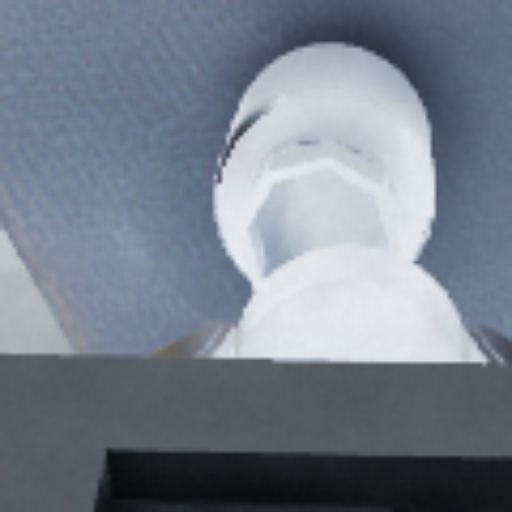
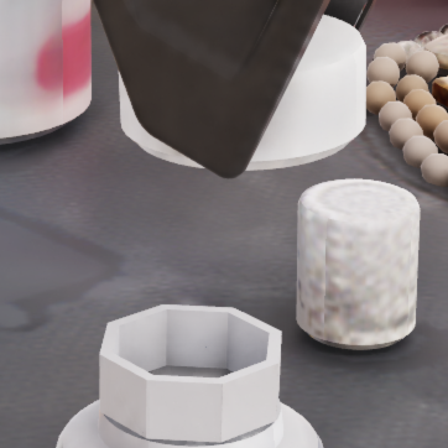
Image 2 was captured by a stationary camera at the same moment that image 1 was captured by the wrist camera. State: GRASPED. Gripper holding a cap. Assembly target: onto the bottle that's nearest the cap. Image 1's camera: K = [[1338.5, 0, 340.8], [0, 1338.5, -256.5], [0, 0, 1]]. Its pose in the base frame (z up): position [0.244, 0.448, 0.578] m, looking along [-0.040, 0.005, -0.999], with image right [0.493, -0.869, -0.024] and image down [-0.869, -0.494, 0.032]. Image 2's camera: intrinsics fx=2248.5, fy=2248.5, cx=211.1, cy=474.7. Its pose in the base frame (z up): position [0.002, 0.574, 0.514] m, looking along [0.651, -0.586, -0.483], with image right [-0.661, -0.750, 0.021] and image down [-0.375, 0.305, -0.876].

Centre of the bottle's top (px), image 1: (318, 238)
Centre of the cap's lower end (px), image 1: (350, 358)
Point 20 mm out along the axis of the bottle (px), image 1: (311, 306)
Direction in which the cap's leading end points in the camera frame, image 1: [0.02, 0.01, 1.00]
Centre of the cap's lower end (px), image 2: (243, 133)
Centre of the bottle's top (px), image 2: (191, 342)
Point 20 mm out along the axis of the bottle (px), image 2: (195, 179)
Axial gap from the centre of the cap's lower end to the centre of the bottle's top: 2.44 cm
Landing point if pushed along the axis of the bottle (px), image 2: (237, 331)
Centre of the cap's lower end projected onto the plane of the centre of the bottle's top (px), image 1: (353, 268)

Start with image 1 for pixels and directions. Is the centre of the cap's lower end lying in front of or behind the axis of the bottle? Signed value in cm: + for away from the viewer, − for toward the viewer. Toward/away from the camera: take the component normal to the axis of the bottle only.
0.37

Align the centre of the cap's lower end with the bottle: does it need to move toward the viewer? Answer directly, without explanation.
Yes

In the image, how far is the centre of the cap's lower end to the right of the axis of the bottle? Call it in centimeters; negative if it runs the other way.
0.49

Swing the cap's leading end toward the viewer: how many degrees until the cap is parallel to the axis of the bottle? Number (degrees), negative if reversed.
2.4

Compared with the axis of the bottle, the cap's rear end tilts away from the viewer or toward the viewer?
Toward

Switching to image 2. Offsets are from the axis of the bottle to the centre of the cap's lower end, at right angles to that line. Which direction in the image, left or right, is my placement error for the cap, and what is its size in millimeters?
Right, 5.3 mm

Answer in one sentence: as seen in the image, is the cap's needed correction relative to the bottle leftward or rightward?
Its needed correction is leftward.

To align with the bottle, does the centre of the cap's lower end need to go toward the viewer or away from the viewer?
Toward

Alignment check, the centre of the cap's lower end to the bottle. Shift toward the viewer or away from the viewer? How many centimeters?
0.32 cm toward
